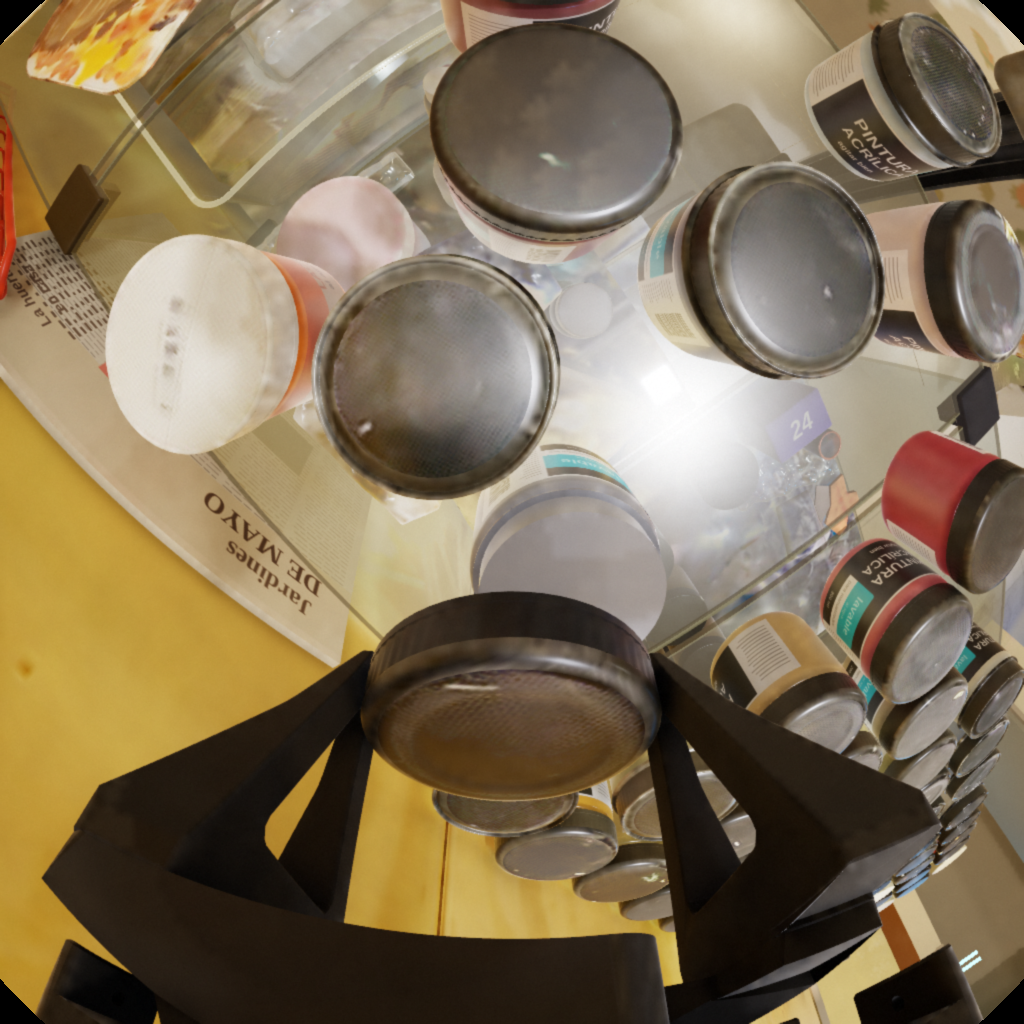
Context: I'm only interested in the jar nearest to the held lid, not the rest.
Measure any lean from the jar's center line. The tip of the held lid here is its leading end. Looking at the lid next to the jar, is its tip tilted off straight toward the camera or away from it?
Its tip is tilted off toward the camera.

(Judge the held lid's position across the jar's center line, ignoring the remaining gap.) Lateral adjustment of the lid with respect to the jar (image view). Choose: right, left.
Right

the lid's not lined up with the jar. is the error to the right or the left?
to the left

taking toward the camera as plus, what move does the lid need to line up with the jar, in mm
-3 mm

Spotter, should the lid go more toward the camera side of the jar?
No

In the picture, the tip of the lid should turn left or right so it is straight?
left

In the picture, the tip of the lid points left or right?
right
